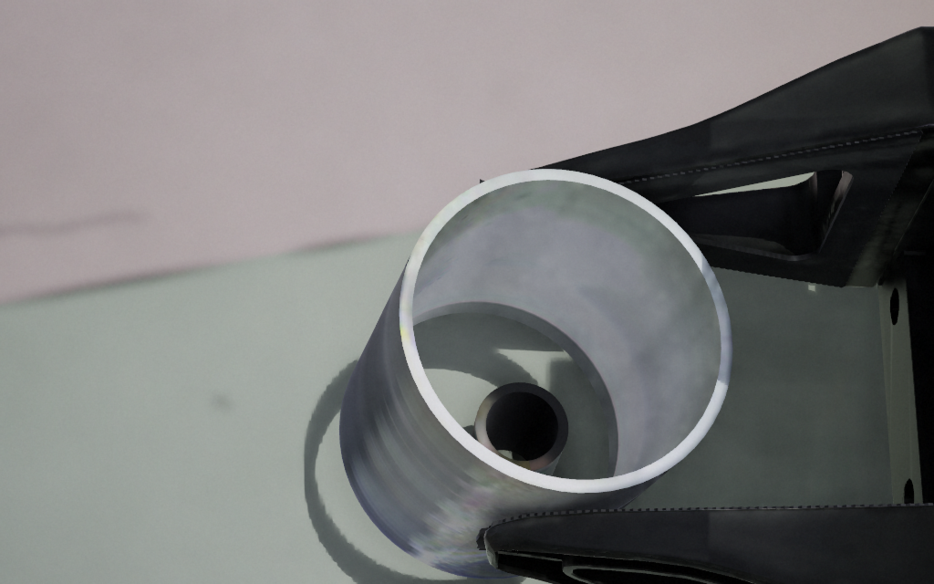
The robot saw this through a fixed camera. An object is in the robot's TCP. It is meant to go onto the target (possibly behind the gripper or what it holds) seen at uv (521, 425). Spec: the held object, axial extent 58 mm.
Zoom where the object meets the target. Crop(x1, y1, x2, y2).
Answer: crop(300, 170, 690, 560)
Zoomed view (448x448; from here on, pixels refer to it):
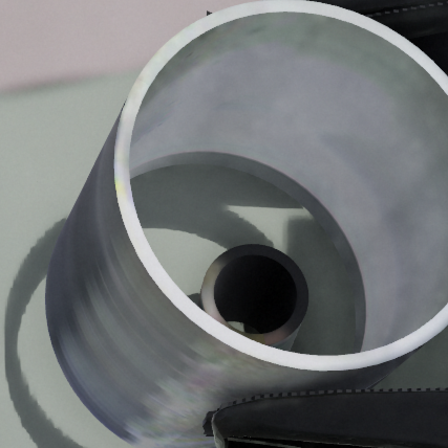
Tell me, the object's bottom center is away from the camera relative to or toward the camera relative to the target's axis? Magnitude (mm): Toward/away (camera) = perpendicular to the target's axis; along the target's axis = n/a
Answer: 6.7 mm toward
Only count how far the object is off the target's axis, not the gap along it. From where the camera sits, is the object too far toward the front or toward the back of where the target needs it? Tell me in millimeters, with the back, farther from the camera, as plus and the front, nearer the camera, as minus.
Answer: -6.7 mm
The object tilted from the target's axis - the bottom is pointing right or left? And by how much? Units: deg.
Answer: 8° left
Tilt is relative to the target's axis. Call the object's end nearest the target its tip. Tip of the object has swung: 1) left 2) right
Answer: 1
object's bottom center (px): [208, 306]
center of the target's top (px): [255, 293]
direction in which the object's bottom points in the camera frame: [-0.23, 0.38, 0.90]
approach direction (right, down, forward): [-0.09, 0.41, 0.91]
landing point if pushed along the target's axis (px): [205, 317]
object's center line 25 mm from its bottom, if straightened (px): [224, 252]
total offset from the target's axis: 9.4 mm
